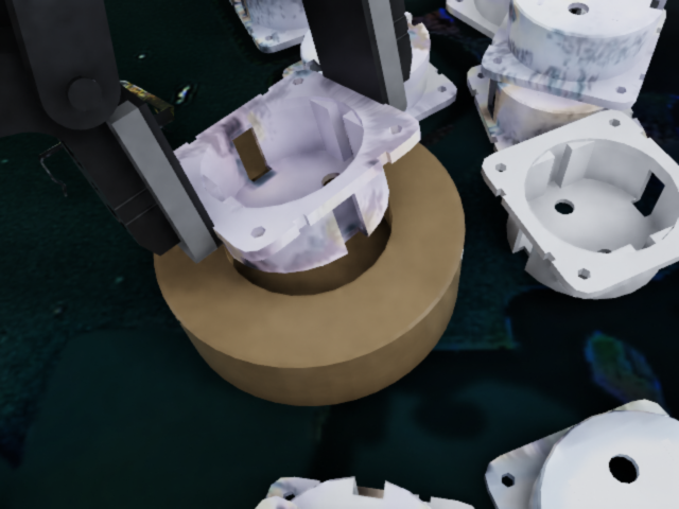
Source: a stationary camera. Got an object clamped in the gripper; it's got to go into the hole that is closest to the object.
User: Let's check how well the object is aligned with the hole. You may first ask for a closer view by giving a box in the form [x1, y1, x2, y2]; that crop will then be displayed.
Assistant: [100, 10, 460, 370]
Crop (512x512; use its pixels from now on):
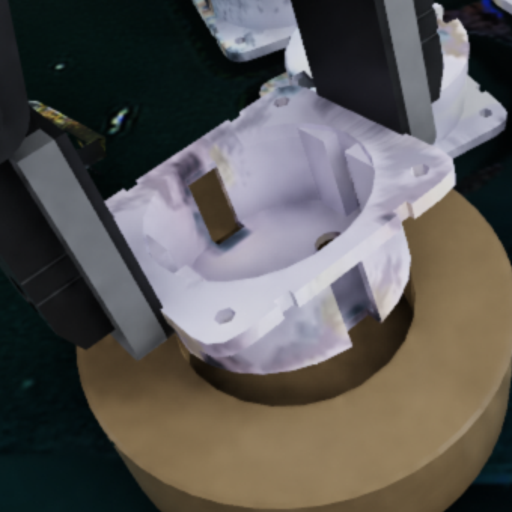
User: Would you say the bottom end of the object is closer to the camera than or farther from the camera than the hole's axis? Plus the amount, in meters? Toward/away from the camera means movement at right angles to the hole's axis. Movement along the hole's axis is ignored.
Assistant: Closer, 0.0002 m
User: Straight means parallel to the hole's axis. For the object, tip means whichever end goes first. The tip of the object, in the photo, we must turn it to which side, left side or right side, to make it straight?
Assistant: left
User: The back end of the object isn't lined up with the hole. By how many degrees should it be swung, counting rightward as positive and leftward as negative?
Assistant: +7°
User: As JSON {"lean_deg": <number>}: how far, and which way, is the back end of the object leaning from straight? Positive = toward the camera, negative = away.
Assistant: {"lean_deg": -10}
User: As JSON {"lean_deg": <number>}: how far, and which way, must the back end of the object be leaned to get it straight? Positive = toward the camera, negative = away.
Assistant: {"lean_deg": 10}
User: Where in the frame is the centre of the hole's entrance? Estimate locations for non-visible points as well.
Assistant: (293, 301)
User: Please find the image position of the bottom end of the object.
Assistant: (290, 281)
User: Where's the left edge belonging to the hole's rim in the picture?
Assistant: (174, 327)
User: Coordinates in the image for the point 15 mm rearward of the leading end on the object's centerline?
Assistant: (263, 213)
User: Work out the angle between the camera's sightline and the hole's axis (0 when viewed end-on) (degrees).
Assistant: 38°
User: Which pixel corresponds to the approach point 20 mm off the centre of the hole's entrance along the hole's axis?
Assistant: (276, 224)
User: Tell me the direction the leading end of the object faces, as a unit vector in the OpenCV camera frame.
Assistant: [0.24, 0.65, 0.72]
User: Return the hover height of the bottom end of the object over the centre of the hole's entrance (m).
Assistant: 0.0058 m
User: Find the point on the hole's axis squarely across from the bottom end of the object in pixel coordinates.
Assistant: (289, 280)
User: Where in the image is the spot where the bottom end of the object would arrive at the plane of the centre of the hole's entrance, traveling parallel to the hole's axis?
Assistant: (294, 302)
